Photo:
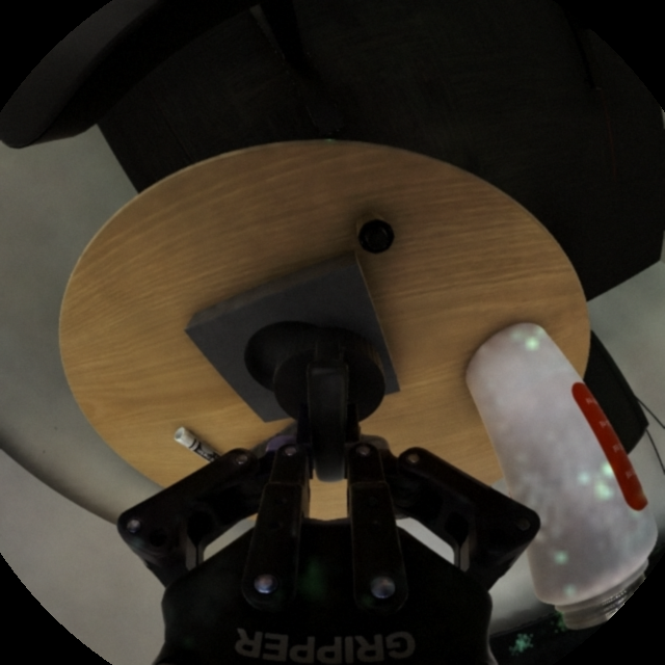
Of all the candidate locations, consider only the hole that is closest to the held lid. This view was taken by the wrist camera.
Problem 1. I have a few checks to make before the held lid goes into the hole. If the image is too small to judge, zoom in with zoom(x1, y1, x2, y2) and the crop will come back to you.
zoom(210, 280, 470, 540)
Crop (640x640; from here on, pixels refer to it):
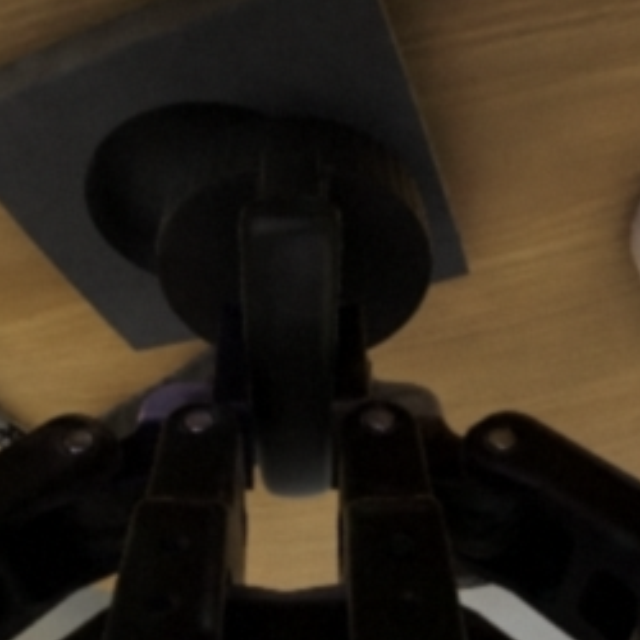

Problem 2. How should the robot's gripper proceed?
Swing the held lid's tail end 8° farther from the camera, pivoting on its leading end. Shift the held lid 22.4 mm left and 2.9 mm farther from the camera. Then slide it straight in.
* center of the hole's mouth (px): (211, 208)
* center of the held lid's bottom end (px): (293, 225)
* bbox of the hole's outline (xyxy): [85, 101, 342, 289]
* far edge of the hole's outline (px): (212, 289)
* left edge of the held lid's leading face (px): (165, 216)
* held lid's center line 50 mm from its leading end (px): (292, 370)
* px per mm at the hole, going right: 3.6
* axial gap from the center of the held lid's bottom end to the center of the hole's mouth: 7.7 mm
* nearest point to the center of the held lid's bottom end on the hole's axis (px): (209, 228)
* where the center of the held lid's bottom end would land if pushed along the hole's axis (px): (293, 205)
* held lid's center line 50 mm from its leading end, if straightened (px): (295, 387)
